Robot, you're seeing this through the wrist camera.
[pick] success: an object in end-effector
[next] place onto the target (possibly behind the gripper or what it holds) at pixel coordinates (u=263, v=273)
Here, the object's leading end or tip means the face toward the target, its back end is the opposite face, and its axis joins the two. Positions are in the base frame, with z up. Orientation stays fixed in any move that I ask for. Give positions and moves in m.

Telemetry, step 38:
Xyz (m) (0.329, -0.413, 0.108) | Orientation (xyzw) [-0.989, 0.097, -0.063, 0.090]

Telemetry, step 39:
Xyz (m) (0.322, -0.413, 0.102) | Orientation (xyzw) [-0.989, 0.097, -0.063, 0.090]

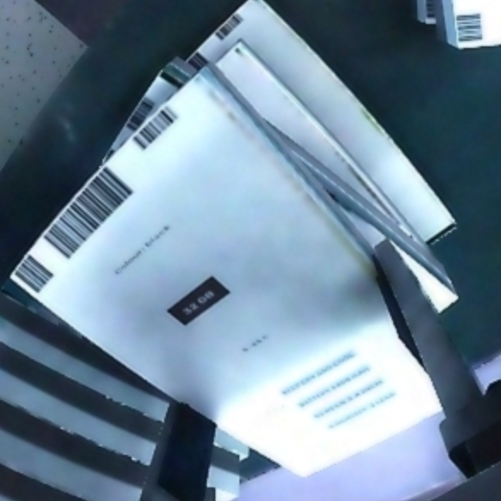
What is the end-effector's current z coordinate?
0.102 m
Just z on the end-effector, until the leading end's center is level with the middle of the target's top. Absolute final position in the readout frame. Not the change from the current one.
(0.322, -0.413, 0.084)
